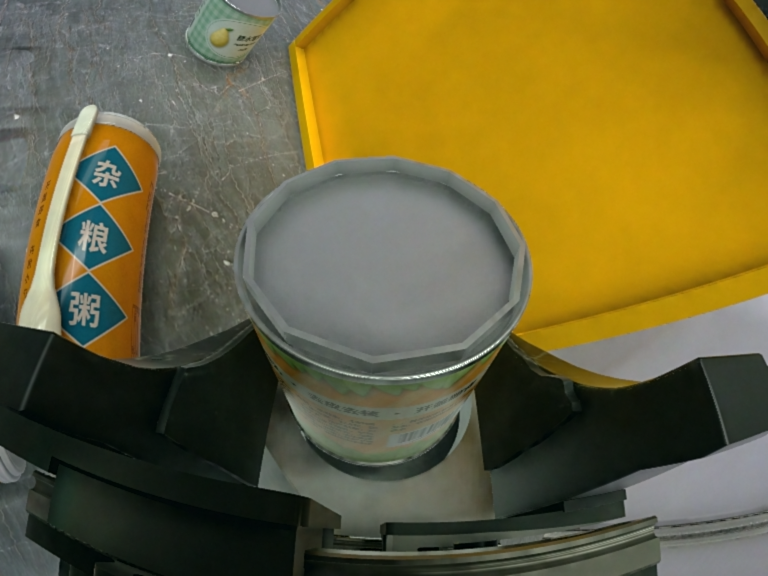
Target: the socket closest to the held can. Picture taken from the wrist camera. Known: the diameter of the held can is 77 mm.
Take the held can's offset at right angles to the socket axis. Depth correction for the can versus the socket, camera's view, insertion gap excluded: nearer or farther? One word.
nearer

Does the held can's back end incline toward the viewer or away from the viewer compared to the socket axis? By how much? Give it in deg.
0°

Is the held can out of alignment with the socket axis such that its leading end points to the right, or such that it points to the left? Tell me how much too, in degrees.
0°

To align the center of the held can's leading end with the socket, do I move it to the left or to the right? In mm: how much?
Right, 4 mm

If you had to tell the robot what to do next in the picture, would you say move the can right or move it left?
I'd say move it right.

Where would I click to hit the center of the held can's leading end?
[374, 378]

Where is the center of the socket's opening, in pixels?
[383, 391]

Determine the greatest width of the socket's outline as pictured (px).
179 px

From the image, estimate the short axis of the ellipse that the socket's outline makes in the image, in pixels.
163 px

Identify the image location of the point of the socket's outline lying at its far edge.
[390, 317]

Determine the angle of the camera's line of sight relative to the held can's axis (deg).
24°

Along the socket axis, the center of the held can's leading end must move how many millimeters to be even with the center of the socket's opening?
3 mm

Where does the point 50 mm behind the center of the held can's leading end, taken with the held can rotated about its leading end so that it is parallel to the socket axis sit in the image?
[379, 312]

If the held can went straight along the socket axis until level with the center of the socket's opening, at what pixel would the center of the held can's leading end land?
[374, 381]
